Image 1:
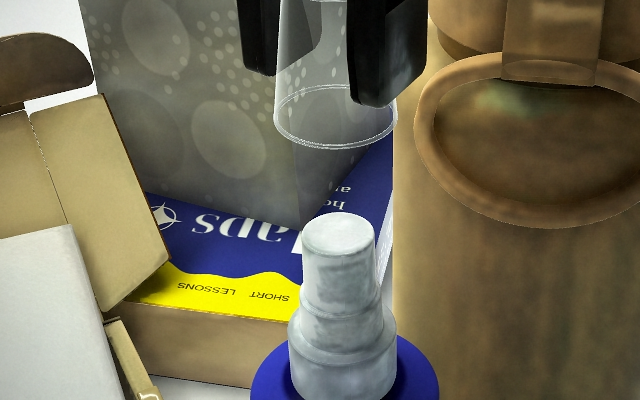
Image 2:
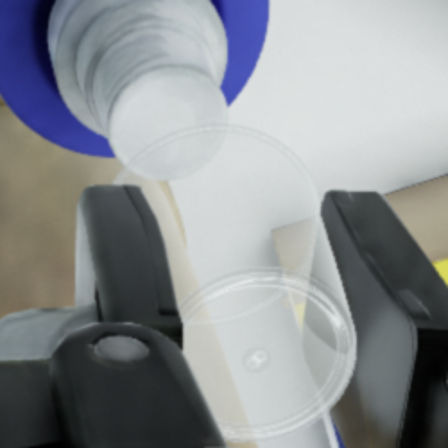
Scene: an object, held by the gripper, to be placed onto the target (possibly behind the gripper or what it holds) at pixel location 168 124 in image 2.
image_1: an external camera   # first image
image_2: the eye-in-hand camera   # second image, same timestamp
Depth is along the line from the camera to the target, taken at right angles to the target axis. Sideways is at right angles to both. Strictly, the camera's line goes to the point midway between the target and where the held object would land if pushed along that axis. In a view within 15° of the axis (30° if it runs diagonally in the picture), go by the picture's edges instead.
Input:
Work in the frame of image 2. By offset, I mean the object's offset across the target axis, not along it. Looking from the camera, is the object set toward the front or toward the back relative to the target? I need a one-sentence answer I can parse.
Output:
It is set toward the back.

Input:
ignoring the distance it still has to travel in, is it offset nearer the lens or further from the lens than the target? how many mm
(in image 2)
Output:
further from the lens, 2.5 mm

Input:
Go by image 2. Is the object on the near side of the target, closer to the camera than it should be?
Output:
No
